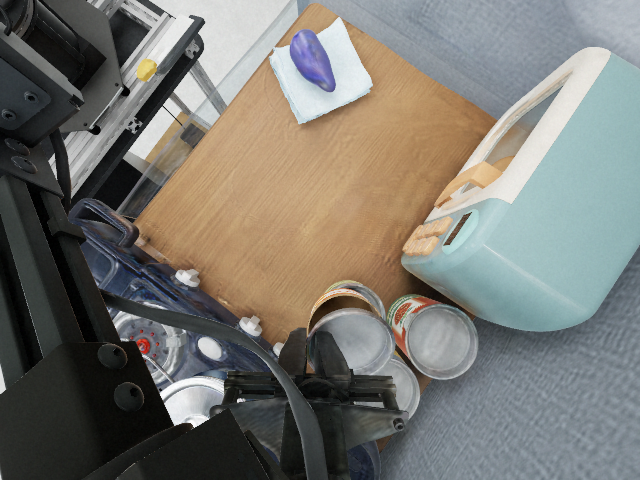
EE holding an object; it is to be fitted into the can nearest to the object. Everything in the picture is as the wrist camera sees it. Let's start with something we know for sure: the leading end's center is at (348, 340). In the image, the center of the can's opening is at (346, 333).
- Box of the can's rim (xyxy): [308, 295, 384, 372]
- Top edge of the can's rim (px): (345, 294)
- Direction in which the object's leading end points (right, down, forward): [-0.06, -0.38, 0.92]
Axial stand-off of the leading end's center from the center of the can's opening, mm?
Hard to tell from nearly end-on: probably 7 to 33 mm. A look from the side would help.
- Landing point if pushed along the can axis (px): (347, 334)
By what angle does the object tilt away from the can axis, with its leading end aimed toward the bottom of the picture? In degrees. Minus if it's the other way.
-26.6
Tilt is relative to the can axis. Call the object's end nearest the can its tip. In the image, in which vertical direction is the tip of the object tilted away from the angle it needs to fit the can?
Up
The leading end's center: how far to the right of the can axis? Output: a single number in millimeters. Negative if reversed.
+1
